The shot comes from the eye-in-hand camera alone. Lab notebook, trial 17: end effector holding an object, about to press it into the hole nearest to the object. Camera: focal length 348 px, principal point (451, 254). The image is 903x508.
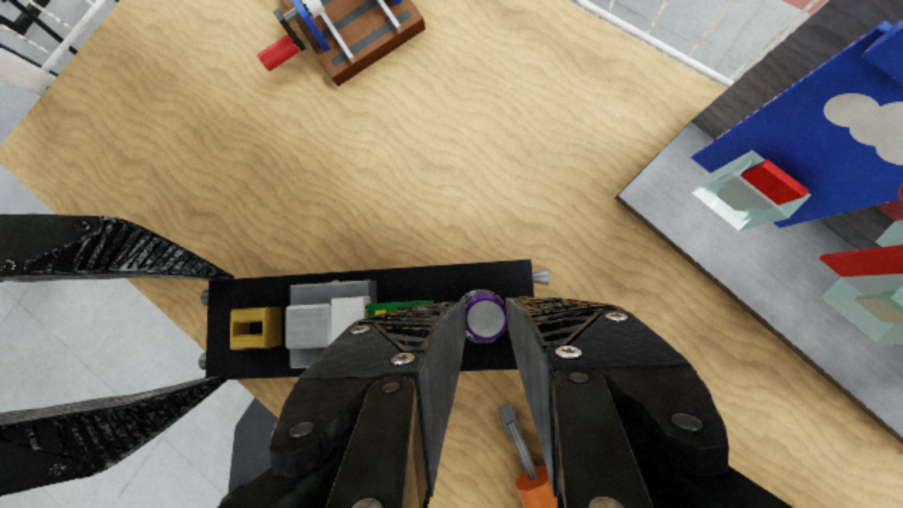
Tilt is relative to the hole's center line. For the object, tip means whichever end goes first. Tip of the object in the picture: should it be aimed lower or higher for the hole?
lower
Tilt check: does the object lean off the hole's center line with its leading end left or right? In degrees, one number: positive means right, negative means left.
0
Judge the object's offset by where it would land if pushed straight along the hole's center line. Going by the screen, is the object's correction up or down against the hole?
The correction is down on the screen.
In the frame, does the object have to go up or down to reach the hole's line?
It has to go down in the frame.
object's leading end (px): (485, 313)
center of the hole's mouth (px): (481, 316)
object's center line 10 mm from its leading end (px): (485, 318)
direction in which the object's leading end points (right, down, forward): [0.10, -0.06, 0.99]
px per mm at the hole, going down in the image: 2.3
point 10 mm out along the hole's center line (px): (480, 317)
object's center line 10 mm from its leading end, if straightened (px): (485, 314)
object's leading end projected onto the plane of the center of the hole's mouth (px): (485, 312)
